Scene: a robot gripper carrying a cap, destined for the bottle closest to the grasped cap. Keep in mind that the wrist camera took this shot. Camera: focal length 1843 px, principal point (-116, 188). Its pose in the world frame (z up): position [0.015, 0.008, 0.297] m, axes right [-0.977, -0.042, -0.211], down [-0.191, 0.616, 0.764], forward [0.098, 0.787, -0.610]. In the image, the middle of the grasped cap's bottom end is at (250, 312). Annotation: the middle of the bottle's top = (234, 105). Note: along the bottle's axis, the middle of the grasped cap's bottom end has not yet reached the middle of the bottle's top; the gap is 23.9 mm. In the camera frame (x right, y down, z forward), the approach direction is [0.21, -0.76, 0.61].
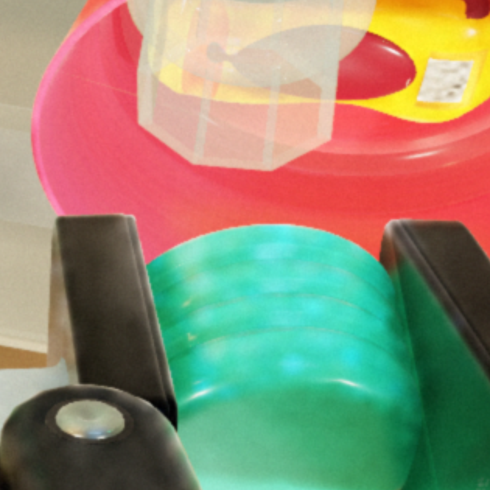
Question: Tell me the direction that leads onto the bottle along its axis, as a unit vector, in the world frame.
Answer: [0.00, 0.00, -1.00]

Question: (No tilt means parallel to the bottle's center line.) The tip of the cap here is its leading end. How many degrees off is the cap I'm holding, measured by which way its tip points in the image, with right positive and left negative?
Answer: -13°

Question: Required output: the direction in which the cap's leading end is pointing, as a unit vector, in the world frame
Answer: [0.21, 0.09, -0.97]

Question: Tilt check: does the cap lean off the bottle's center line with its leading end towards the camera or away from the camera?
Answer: Away

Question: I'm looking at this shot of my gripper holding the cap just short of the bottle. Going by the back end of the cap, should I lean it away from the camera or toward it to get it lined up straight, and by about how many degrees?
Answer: Away from the camera, 4°

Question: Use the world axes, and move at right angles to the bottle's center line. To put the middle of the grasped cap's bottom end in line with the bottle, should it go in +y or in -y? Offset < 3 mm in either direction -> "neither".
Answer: neither

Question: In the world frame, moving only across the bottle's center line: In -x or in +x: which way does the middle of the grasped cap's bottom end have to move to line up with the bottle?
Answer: +x

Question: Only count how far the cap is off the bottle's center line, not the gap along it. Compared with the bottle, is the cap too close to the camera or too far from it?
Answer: Too far

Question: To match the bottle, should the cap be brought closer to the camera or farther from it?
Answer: Closer
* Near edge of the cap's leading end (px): (260, 217)
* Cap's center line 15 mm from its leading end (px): (274, 448)
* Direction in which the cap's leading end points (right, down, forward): [0.00, -0.73, 0.68]
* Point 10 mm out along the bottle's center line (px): (224, 181)
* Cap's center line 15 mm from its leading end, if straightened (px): (234, 452)
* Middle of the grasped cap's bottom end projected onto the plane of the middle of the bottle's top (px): (271, 118)
